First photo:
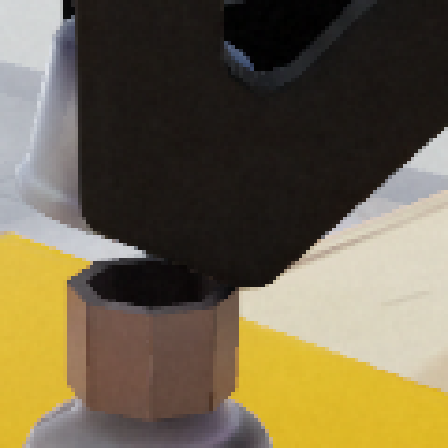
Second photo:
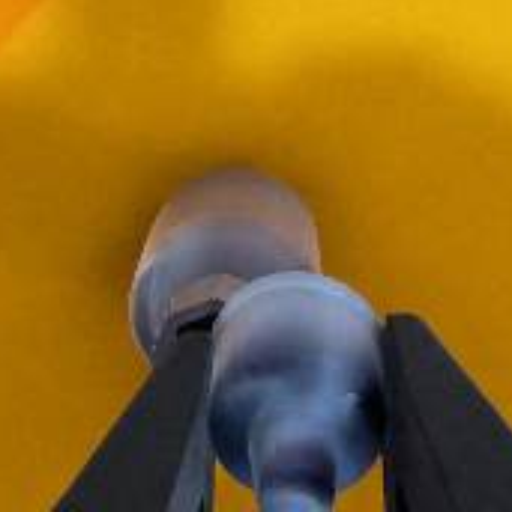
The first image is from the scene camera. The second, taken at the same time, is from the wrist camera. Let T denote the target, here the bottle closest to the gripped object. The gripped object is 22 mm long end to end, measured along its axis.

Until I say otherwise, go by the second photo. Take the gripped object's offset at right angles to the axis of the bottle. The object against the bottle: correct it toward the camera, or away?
away
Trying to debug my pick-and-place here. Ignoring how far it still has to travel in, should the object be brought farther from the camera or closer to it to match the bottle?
Farther
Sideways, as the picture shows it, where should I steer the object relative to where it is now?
Further left
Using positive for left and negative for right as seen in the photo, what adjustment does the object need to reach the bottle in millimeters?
+7.9 mm
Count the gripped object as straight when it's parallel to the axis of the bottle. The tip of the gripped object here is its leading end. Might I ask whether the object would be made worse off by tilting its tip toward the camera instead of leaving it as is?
Yes
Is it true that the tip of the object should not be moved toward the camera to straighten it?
Yes
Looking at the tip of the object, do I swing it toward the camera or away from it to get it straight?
Away
